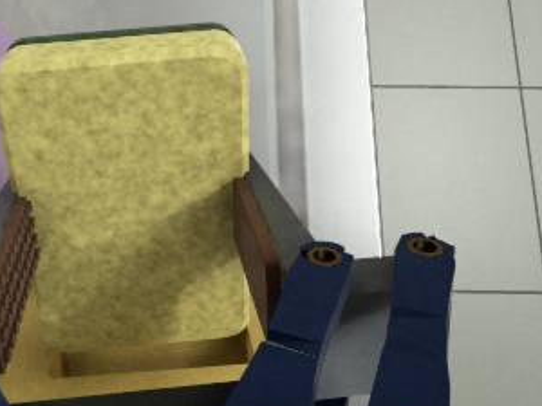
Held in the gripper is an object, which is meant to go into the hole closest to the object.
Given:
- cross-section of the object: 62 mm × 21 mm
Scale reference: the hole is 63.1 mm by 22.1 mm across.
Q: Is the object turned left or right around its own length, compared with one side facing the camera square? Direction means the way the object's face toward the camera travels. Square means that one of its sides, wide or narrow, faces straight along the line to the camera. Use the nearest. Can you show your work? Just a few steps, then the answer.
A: Across its leading end, its midline runs from (59, 330) to (236, 313)
Square to the camera, that would run from (58, 334) to (235, 309)
So it's rolled about 3° left
Answer: left

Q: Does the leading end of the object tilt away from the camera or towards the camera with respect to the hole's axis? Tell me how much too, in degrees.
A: 12 degrees away

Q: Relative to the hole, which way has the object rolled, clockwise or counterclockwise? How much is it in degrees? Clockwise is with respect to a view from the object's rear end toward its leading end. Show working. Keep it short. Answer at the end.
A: Across its leading end, its midline runs from (59, 330) to (236, 313)
Matched to the hole, that would run from (59, 329) to (236, 315)
So it's rolled about 1° counterclockwise
Answer: 1 degree counterclockwise

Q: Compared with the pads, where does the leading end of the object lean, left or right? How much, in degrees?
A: 0 degrees

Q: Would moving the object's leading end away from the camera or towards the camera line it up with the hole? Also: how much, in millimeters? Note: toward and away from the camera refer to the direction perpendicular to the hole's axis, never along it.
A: 2.2 mm towards

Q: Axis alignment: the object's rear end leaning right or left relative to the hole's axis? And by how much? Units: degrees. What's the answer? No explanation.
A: 1 degree left

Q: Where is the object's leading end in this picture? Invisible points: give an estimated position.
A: (148, 322)

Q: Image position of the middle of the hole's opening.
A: (151, 346)

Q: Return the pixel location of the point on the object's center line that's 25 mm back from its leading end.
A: (141, 261)

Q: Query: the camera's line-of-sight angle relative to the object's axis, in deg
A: 43

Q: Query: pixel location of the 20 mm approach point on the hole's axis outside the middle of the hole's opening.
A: (147, 290)

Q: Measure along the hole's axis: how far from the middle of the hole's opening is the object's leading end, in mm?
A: 7.3 mm

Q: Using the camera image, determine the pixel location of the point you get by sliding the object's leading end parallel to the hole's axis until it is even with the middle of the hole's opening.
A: (149, 342)
